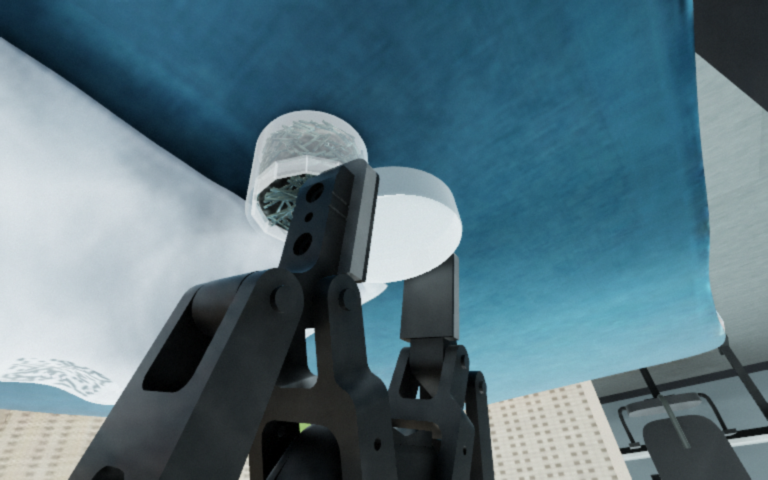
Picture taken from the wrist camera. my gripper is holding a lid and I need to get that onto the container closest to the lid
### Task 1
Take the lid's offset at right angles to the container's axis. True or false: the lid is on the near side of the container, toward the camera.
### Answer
True
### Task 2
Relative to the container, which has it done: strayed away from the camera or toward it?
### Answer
toward
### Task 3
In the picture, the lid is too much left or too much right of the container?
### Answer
Too much right
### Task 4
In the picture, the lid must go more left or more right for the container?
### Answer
More left
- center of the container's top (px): (311, 213)
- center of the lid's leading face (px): (384, 220)
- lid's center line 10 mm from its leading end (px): (387, 241)
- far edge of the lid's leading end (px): (380, 259)
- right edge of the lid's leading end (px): (453, 216)
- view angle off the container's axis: 49.4°
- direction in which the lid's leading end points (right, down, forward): [-0.12, -0.80, 0.59]
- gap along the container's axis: 13 mm
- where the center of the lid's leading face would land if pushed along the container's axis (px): (381, 195)
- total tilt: 1.5°
